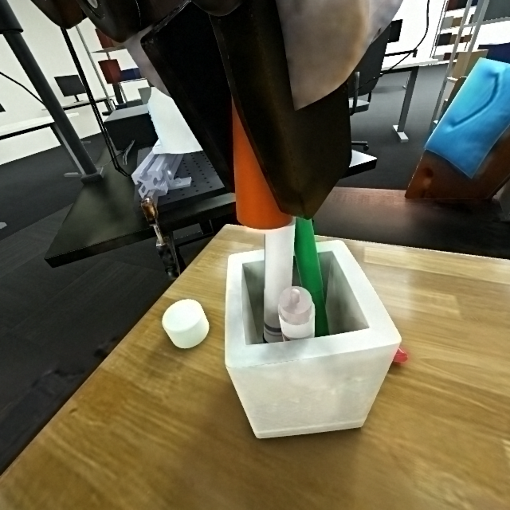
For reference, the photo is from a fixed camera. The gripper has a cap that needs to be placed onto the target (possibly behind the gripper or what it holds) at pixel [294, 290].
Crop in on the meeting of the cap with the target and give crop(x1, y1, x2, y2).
crop(190, 160, 350, 320)
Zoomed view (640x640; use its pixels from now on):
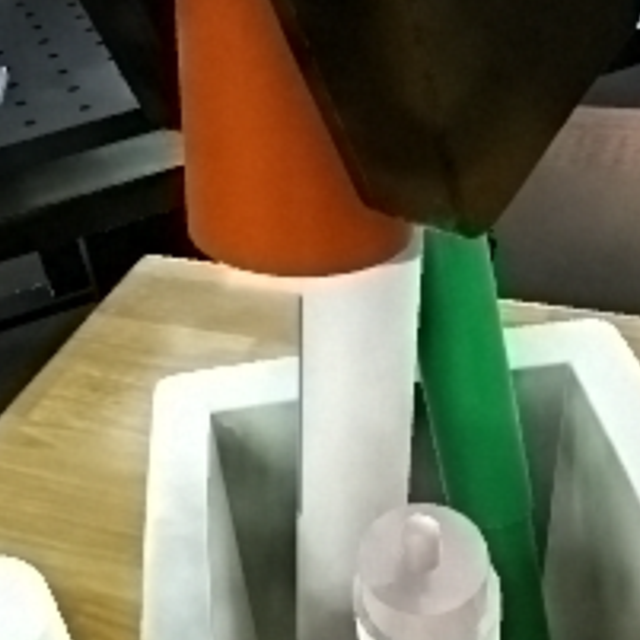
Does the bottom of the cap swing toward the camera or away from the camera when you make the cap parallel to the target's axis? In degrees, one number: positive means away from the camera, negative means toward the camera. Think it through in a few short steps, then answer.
If it were straight, the cap would be seen about 60° from end-on
It's seen about 66° from end-on
Its rear end leans 66 - 60 = 6° away from the camera, so its bottom points toward the camera
Answer: 6
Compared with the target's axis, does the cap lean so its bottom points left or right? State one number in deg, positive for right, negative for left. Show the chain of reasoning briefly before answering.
Bottom at (301, 228)
10 mm back along its center line: (303, 84)
If it were straight, that would be at (285, 91)
The difference has a component of 17.2 px right
At about 15.65 px/mm, that's 17.2 / 15.65 = 1.1 mm
Its rear end leans asin(1.1 / 10) = 6° that way, so its bottom points left
Answer: -6
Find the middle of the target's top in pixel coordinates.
(419, 521)
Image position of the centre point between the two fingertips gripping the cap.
(368, 77)
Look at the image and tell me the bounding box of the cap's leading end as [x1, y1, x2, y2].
[188, 185, 414, 279]
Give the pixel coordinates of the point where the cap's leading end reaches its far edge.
(301, 185)
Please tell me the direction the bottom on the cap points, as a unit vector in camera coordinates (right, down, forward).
[0.01, 0.84, 0.55]
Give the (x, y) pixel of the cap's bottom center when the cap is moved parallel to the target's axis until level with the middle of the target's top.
(335, 518)
